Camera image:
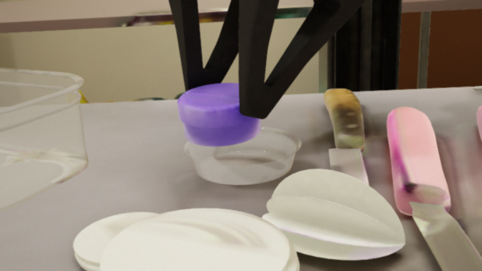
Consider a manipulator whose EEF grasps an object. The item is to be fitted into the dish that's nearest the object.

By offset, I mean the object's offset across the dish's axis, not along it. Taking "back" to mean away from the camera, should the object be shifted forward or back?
back
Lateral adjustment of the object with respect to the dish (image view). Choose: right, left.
Right
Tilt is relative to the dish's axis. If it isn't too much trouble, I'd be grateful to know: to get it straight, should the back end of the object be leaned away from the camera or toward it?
Away
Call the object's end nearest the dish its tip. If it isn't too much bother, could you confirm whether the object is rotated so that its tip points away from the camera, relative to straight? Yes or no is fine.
Yes
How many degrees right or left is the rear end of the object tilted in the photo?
2.4° left.
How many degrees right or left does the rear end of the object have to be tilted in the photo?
2.4° right.
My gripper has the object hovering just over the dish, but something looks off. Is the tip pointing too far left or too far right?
Too far right.
